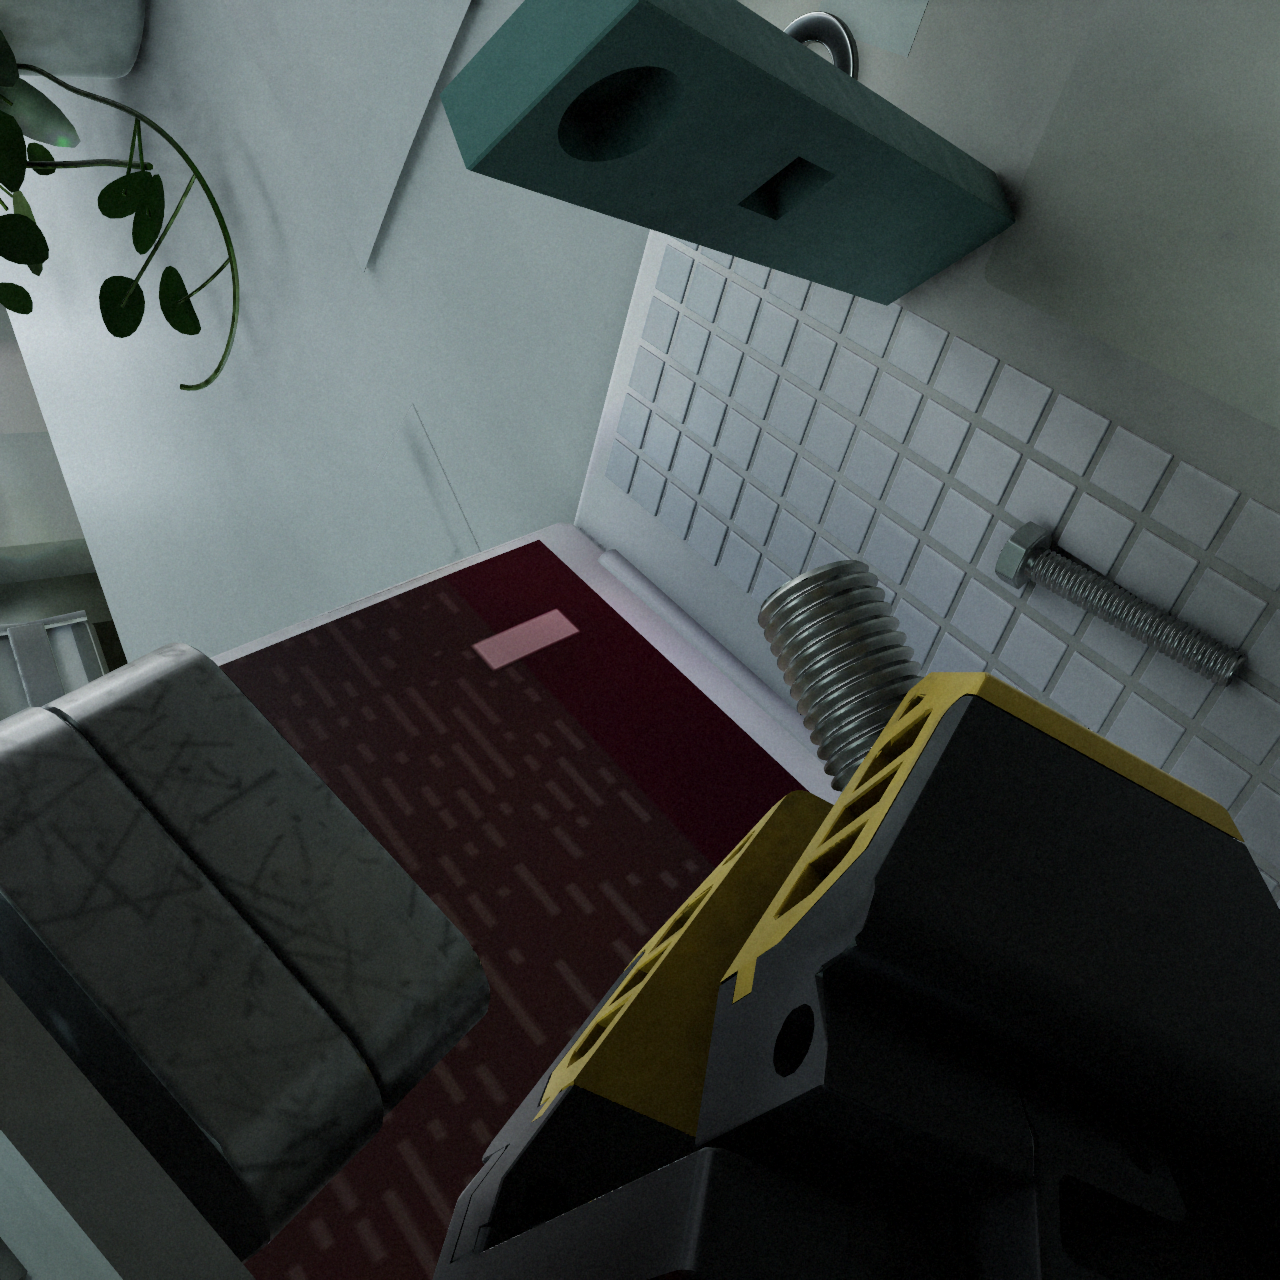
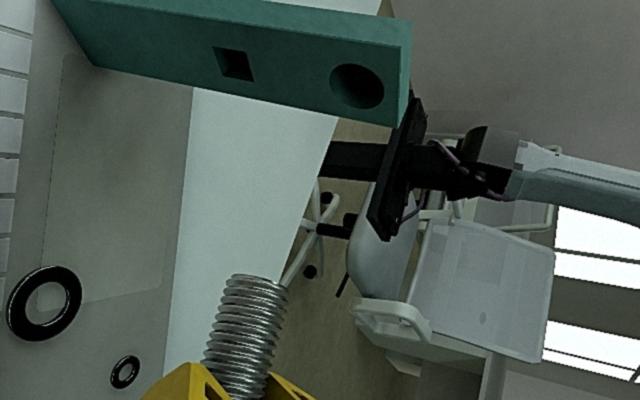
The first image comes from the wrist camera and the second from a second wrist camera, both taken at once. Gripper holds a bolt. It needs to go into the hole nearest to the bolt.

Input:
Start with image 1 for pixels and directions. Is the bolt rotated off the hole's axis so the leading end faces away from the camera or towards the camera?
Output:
Away
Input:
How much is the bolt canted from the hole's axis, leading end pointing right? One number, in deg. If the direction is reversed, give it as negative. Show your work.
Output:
Leading end at (810, 588)
20 mm back along its center line: (864, 704)
If it were straight, that would be at (857, 709)
The difference has a component of 8.0 px right
At about 6.76 px/mm, that's 8.0 / 6.76 = 1.2 mm
Its rear end leans asin(1.2 / 20) = 3° that way, so its leading end points left
So: -3
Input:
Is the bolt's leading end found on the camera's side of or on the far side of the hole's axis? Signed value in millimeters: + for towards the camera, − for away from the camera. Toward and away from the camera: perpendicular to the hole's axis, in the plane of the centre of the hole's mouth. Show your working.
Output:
Image 1: leading end at (810, 588), hole at (621, 116)
Image 2: leading end at (261, 283), hole at (356, 87)
Let g be the gap along the axis, d the offset away from image 1's camera, and s the offset to the right in image 1
s ≈ 0.5 mm
In image 1 it looks 71.5 mm out along the axis: 0.84 g + 0.54 d = 71.5
In image 2 it looks 0.3 mm across the axis (right is positive): -0.99 d - 0.11 s = 0.3
Solving: g = 85.3 mm, d = -0.4 mm
So: 0.4
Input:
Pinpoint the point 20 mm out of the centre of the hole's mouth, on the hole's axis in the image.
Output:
(662, 221)
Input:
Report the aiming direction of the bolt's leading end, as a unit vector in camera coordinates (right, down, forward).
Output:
[-0.35, -0.88, 0.32]
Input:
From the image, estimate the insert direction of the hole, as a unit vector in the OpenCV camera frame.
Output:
[-0.34, -0.93, 0.15]
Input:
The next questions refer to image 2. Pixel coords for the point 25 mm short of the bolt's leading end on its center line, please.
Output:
(235, 371)
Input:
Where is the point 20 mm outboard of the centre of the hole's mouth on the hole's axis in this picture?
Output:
(338, 124)
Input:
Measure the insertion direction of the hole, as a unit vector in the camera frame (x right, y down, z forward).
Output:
[0.37, -0.79, 0.49]
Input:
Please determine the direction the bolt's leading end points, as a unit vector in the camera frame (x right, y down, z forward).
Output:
[0.23, -0.88, 0.41]
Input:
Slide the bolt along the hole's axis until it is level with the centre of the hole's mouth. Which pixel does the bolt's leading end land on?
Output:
(356, 88)
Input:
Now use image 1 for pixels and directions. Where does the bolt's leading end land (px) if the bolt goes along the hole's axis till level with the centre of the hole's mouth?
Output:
(623, 114)
